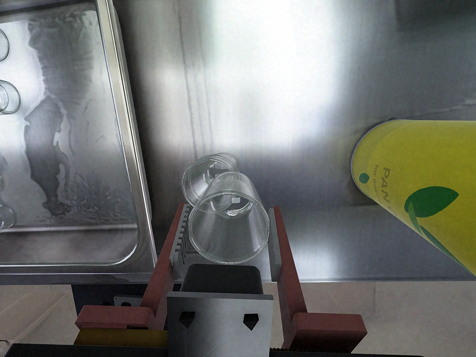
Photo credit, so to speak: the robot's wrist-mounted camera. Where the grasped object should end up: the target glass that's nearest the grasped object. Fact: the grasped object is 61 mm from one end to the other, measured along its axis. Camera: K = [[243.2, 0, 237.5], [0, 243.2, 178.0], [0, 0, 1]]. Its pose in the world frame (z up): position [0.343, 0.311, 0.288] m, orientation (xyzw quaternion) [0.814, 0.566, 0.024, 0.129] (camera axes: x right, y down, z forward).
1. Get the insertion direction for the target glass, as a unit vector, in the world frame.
[0.00, 0.00, -1.00]
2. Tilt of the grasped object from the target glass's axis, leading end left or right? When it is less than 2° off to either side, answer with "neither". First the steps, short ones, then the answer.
Leading end at (231, 192)
50 mm back along its center line: (229, 222)
If it were straight, that would be at (221, 215)
The difference has a component of 7.2 px right
At about 1.51 px/mm, that's 7.2 / 1.51 = 4.8 mm
Its rear end leans asin(4.8 / 50) = 6° that way, so its leading end points left
So: left
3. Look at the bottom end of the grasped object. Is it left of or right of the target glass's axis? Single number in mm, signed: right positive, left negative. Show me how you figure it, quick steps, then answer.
Leading end at (231, 192), target glass at (209, 186)
Gap along the axis ≈ 11.2 mm
Pushed straight in, it lands at (233, 189)
Its miss has a component of 24.2 px right
Scale that way ≈ 1.1 px/mm
Offset = 24.2 / 1.1 = 22.0 mm
So: 22.0
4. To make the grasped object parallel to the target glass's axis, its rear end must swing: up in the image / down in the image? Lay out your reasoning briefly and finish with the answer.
Leading end at (231, 192)
50 mm back along its center line: (229, 222)
If it were straight, that would be at (221, 215)
The difference has a component of 7.2 px down in the image
At about 1.42 px/mm, that's 7.2 / 1.42 = 5.1 mm
Its rear end leans asin(5.1 / 50) = 6° that way, so its leading end points up in the image
So: up
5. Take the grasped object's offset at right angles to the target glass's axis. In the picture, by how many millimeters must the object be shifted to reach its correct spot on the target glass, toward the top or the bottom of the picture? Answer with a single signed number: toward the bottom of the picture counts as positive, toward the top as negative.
-1.7 mm
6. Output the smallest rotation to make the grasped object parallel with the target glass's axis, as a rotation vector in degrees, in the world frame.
[3, -7, 0]
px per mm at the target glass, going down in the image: 1.1
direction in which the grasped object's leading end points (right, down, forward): [0.01, -0.34, 0.94]
